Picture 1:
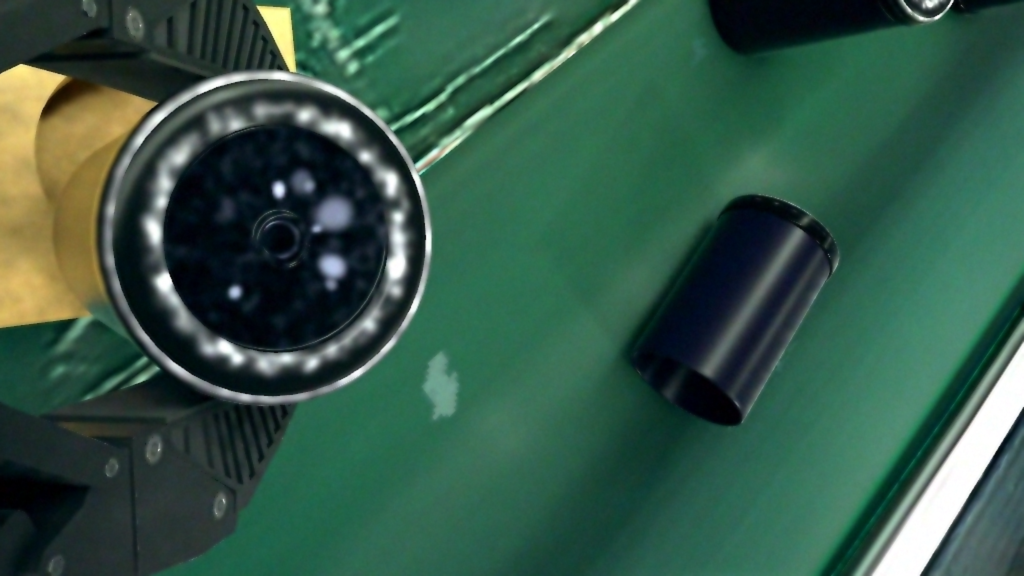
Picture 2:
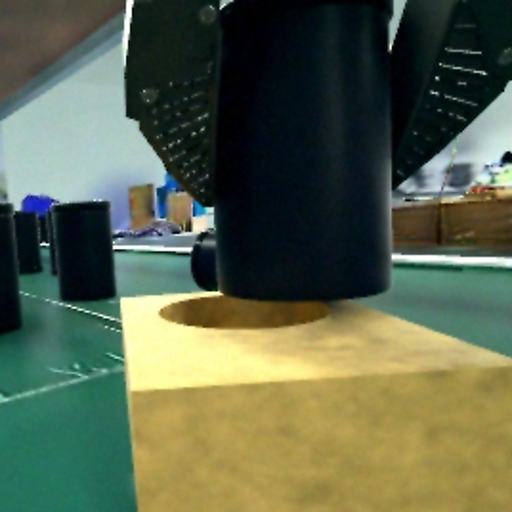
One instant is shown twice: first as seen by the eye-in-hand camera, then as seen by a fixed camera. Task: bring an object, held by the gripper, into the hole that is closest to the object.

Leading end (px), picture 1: [173, 236]
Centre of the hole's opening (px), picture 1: [159, 159]
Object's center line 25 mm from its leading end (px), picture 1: [193, 237]
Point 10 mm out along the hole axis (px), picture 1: [166, 156]
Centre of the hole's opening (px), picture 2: [240, 309]
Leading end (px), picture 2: [299, 287]
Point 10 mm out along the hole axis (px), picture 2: [239, 283]
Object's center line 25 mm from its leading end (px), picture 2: [297, 221]
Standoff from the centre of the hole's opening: 6.9 mm
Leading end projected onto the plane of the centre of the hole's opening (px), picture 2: [300, 305]
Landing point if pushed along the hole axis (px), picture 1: [168, 236]
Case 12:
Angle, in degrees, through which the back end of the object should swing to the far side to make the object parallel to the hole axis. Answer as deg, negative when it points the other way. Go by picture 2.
-1
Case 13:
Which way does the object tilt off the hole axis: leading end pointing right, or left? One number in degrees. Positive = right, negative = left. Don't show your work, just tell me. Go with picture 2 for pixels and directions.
1
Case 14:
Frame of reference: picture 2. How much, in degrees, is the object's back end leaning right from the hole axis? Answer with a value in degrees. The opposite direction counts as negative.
-1
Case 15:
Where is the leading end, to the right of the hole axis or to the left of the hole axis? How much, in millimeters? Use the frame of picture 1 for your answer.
1.6 mm right
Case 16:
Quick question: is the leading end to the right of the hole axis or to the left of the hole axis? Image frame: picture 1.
Right
